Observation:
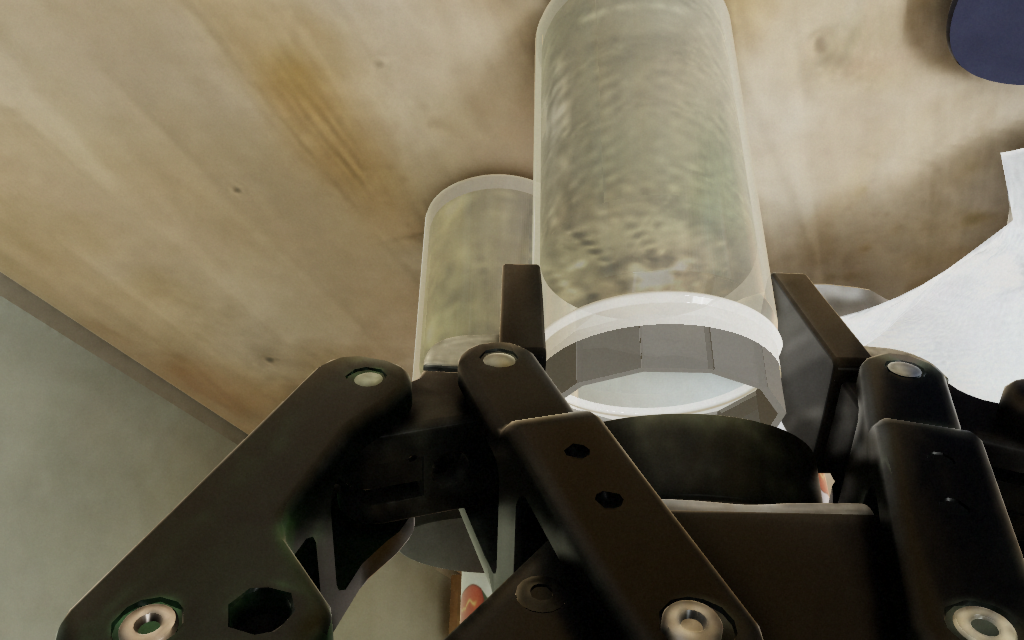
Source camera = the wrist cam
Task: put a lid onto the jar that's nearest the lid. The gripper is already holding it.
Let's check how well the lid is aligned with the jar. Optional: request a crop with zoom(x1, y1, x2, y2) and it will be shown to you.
zoom(430, 200, 840, 610)
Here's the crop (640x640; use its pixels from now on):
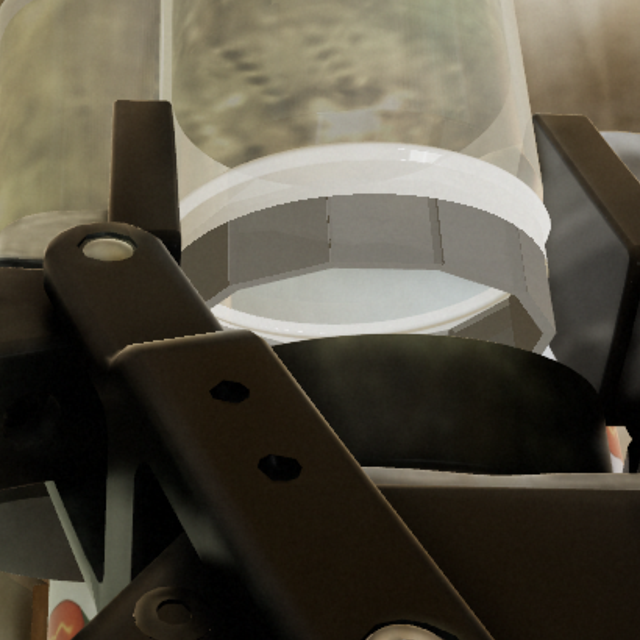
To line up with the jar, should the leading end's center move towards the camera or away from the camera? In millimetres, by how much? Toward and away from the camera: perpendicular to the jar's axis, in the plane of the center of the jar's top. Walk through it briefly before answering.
Leading end at (365, 427), jar at (356, 351)
Gap along the axis ≈ 10.0 mm
Pushed straight on, it lands at (358, 345)
Its miss has a component of 6.6 px towards the camera
Scale that way ≈ 3.59 px/mm
Offset = 6.6 / 3.59 = 1.8 mm
Answer: Away, 1.8 mm
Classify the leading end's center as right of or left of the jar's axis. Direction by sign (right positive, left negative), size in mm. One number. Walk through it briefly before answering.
Leading end at (365, 427), jar at (356, 351)
Gap along the axis ≈ 10.0 mm
Pushed straight on, it lands at (358, 345)
Its miss has a component of 2.6 px right
Scale that way ≈ 8.76 px/mm
Offset = 2.6 / 8.76 = 0.3 mm
Answer: 0.3
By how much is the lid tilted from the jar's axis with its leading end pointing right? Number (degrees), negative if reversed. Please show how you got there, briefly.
Leading end at (365, 427)
10 mm back along its center line: (372, 516)
If it were straight, that would be at (373, 515)
The difference has a component of 0.9 px left
At about 9.43 px/mm, that's 0.9 / 9.43 = 0.1 mm
Its back end leans asin(0.1 / 10) = 1° that way, so its leading end points right
Answer: 1
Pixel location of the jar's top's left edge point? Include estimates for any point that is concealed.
(167, 364)
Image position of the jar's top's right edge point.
(552, 338)
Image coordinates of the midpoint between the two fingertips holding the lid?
(337, 172)
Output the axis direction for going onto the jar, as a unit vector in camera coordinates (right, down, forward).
[0.01, -0.85, 0.52]
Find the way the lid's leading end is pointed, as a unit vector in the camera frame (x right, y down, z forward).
[0.02, -0.86, 0.51]
